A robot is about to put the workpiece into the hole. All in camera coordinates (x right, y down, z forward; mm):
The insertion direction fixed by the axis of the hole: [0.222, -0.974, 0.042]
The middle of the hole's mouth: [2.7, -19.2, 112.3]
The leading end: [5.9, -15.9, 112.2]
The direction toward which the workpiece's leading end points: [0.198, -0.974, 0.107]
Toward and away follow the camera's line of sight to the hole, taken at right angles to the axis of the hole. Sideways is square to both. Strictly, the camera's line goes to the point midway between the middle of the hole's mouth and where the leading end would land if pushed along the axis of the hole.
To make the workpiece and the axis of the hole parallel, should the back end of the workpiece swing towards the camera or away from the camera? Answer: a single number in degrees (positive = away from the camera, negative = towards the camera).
4

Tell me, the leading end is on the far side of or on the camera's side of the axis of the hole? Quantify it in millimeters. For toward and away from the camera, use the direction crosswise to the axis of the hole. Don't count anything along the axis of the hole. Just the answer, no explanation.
0 mm

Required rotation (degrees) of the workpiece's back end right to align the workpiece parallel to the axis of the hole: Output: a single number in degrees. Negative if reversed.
-1

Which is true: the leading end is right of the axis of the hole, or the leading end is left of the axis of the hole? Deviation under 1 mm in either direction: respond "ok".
Right
